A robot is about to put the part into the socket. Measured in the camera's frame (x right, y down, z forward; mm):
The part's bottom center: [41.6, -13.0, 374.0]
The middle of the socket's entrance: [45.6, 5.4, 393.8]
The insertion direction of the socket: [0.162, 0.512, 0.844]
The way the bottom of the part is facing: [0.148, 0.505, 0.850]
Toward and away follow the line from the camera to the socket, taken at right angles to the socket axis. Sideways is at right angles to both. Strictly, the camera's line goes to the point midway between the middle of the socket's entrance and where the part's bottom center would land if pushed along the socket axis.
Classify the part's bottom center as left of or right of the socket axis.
Right
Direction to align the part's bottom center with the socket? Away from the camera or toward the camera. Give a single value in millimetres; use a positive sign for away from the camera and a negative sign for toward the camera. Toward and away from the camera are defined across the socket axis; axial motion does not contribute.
-5.4
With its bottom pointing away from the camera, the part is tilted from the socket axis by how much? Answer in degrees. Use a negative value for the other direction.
0.6
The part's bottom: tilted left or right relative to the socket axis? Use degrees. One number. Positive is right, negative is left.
-0.8
